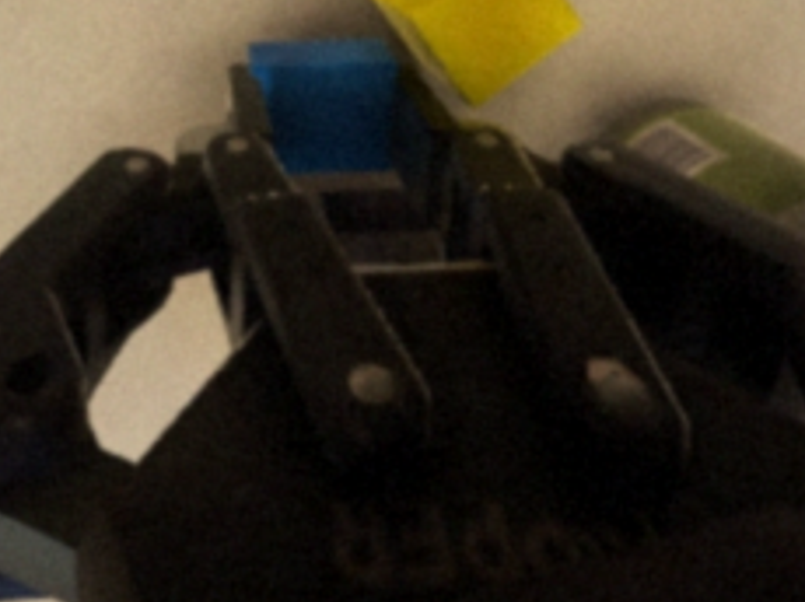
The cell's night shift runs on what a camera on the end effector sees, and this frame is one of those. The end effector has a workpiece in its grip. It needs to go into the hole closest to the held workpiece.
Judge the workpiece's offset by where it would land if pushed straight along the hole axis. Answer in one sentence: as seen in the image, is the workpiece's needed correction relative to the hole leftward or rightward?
Its needed correction is rightward.
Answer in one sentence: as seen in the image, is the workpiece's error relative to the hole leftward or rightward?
Its error is leftward.
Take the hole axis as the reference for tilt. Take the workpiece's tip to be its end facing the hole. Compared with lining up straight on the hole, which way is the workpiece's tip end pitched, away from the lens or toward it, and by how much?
Away from the lens, 4°
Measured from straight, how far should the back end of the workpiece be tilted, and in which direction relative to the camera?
4°, away from the camera
